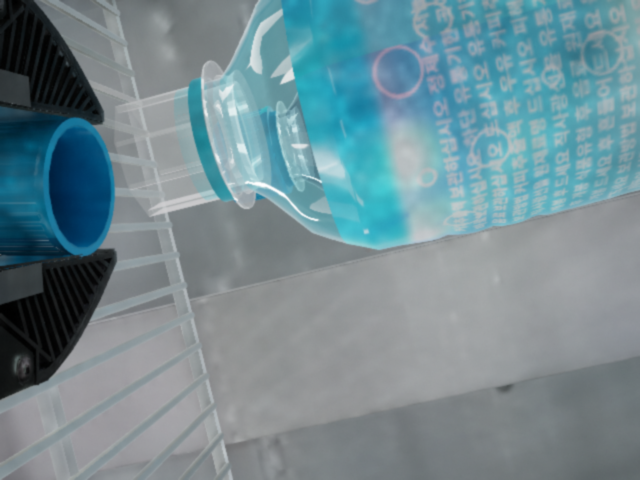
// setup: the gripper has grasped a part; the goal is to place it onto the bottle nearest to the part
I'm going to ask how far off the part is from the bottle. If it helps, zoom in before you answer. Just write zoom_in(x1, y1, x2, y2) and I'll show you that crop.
zoom_in(0, 50, 250, 300)
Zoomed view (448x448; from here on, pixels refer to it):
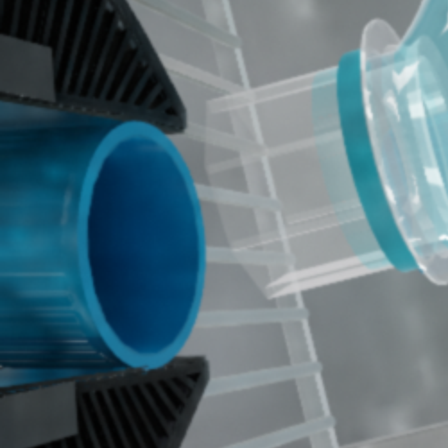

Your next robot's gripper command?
Swing the part's rear end 11° down in the image and 6° towards the camera, pivoting on its leading end. Move the part 2.7 mm up in the image and 4.6 mm towards the camera. Then push it straight on.
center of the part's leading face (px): (148, 246)
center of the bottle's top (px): (249, 197)
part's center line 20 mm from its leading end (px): (7, 251)
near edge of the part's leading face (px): (80, 262)
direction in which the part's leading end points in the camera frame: [0.98, -0.02, -0.20]
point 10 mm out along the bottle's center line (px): (173, 217)
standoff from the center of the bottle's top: 16.2 mm
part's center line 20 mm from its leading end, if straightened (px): (4, 283)
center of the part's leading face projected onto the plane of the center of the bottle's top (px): (267, 215)
